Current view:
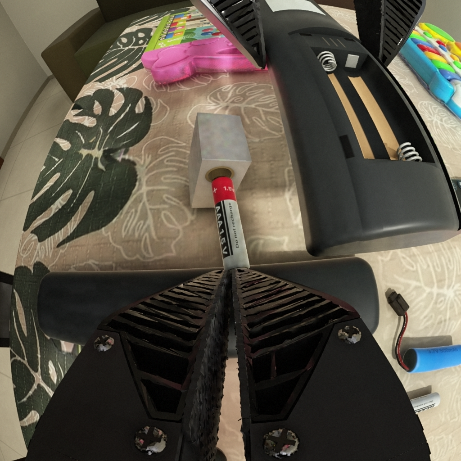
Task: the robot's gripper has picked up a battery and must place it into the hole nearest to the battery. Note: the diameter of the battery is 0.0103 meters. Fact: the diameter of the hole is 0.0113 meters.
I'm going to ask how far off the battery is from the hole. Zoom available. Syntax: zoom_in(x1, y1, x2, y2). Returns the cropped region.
zoom_in(170, 160, 300, 290)
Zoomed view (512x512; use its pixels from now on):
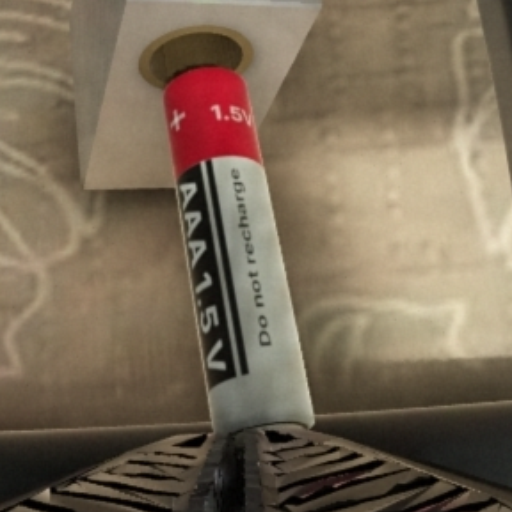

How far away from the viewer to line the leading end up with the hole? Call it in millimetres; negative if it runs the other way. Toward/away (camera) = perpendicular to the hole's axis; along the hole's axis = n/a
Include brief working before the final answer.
Leading end at x=203, y=83, hole at x=196, y=60
Gap along the axis ≈ 1.8 mm
Pushed straight in, it lands at x=201, y=71
Its miss has a component of 11.3 px away from the viewer
Scale that way ≈ 4.6 px/mm
Offset = 11.3 / 4.6 = 2.5 mm
So: -2.5

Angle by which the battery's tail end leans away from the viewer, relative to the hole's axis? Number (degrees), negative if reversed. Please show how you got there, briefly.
If it were straight, the battery would be seen about 57° from end-on
It's seen about 53° from end-on
Its tail end leans 57 - 53 = 4° toward the viewer, so its leading end points away from the viewer
So: -4

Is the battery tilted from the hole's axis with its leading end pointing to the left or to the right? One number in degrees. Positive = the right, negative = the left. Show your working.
Leading end at x=203, y=83
30 mm back along its center line: x=242, y=307
If it were straight, that would be at x=239, y=314
The difference has a component of 4.6 px to the right
At about 9.34 px/mm, that's 4.6 / 9.34 = 0.5 mm
Its tail end leans asin(0.5 / 30) = 1° that way, so its leading end points to the left
So: -1

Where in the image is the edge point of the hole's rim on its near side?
x=191, y=33

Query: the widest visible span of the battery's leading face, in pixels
83 px

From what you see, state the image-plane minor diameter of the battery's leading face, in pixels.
49 px

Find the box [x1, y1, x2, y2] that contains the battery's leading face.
[162, 57, 243, 107]

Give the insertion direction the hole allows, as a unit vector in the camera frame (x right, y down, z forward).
[-0.15, -0.92, 0.36]

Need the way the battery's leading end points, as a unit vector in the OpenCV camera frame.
[-0.16, -0.90, 0.41]
